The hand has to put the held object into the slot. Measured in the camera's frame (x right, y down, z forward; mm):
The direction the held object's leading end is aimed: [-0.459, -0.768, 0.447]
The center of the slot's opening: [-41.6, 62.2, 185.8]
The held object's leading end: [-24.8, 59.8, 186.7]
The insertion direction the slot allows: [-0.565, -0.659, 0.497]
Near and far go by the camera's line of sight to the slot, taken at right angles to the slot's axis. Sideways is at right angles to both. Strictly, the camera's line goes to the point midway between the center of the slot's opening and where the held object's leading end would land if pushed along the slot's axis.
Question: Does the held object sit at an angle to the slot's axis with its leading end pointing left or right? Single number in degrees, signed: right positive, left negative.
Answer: 7

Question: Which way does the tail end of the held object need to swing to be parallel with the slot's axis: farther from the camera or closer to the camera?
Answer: Closer

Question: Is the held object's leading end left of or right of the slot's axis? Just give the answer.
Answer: Right
